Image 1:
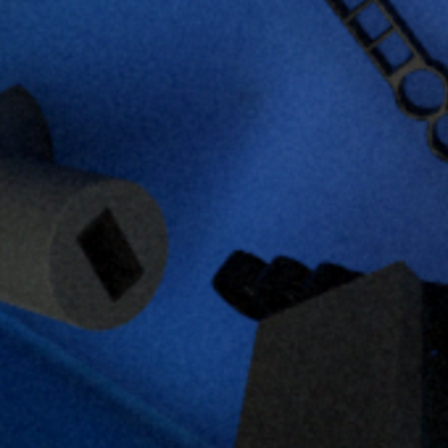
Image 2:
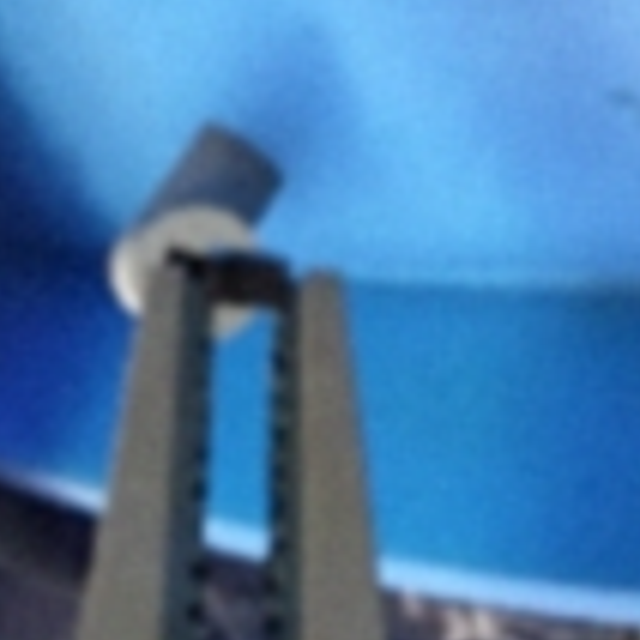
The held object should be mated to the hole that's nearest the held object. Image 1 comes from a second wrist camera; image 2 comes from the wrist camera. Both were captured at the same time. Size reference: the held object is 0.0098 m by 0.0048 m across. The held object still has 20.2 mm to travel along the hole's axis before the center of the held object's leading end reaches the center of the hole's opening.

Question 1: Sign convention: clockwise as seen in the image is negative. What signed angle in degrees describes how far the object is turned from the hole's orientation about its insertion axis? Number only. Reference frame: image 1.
9

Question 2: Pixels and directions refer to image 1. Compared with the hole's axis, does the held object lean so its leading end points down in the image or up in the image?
Down

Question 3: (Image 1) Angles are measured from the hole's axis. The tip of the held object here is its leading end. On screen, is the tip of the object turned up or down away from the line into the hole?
down

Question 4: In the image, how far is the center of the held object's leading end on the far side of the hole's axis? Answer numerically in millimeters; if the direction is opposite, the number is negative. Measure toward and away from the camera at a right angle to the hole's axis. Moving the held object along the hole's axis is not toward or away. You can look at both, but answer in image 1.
4.4

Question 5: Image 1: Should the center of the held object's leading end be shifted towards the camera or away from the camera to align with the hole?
Towards

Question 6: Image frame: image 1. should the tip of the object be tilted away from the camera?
no

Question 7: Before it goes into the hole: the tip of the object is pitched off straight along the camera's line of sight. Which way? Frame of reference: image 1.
Away from the lens

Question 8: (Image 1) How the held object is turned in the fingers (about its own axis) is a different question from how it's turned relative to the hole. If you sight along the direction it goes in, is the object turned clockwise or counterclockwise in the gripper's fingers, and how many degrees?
Clockwise, 5 degrees

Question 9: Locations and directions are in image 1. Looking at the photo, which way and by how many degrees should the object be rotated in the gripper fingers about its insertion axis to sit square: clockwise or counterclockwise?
counterclockwise, 5°
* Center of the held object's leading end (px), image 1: [228, 283]
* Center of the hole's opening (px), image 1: [110, 255]
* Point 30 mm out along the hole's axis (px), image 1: [257, 296]
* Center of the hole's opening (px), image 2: [199, 274]
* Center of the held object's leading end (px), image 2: [243, 263]
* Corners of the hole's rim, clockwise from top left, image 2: [171, 247], [236, 265], [226, 301], [161, 283]
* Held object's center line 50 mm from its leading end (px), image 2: [245, 276]
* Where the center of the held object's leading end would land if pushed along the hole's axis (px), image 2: [222, 260]
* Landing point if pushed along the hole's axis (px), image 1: [133, 257]
